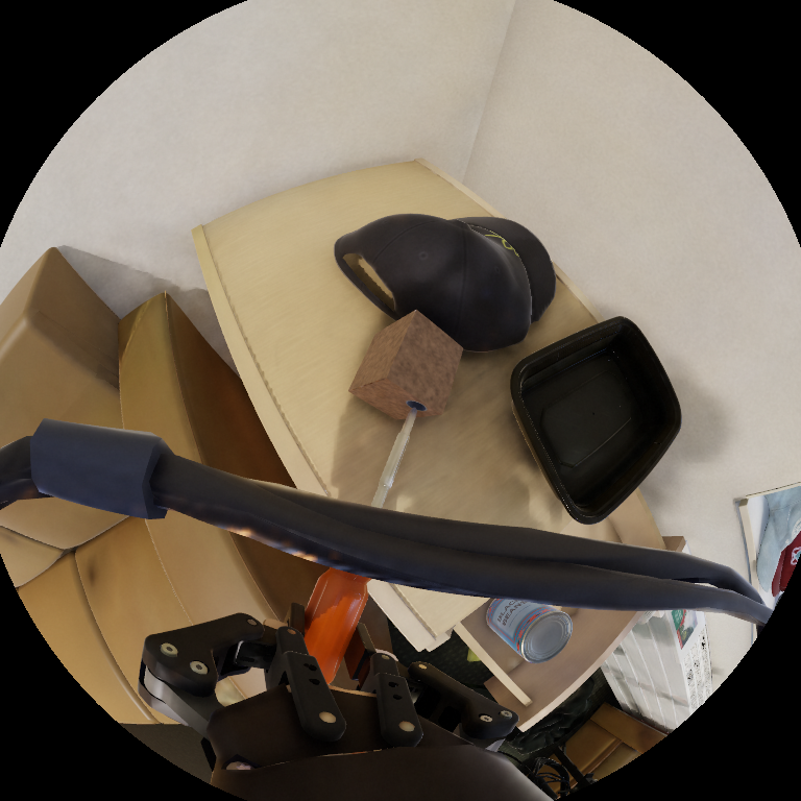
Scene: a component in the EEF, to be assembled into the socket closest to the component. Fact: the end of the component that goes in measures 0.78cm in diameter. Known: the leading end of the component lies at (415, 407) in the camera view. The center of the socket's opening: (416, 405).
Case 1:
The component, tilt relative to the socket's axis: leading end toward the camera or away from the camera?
away
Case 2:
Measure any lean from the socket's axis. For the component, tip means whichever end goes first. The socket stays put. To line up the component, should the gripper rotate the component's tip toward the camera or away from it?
Rotate the tip 8° toward the camera.
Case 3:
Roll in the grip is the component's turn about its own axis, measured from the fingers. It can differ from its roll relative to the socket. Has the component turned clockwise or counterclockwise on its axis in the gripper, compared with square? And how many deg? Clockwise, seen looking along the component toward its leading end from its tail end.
Hard to tell from this view: probably between 35° clockwise and 7° counterclockwise. I'd look again from closer, or from another side.
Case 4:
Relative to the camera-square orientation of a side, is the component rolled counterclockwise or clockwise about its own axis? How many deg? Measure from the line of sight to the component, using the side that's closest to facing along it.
Hard to tell from this view: somewhere between 40° clockwise and 2° counterclockwise. I'd look again from closer, or from another side.
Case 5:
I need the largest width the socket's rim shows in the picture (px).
20 px
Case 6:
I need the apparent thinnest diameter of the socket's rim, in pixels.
7 px
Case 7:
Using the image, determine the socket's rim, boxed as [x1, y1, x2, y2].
[406, 400, 425, 410]
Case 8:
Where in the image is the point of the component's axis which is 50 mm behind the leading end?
(388, 475)
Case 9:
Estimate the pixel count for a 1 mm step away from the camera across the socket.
0.5
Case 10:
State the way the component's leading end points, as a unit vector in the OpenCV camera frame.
[0.34, -0.81, 0.48]
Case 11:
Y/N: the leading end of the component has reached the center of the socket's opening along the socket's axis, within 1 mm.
yes
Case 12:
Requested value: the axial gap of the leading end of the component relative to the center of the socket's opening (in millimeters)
1 mm
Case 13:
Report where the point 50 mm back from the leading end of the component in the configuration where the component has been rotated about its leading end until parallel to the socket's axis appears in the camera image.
(388, 477)
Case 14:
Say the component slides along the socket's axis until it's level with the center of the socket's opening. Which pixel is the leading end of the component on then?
(415, 406)
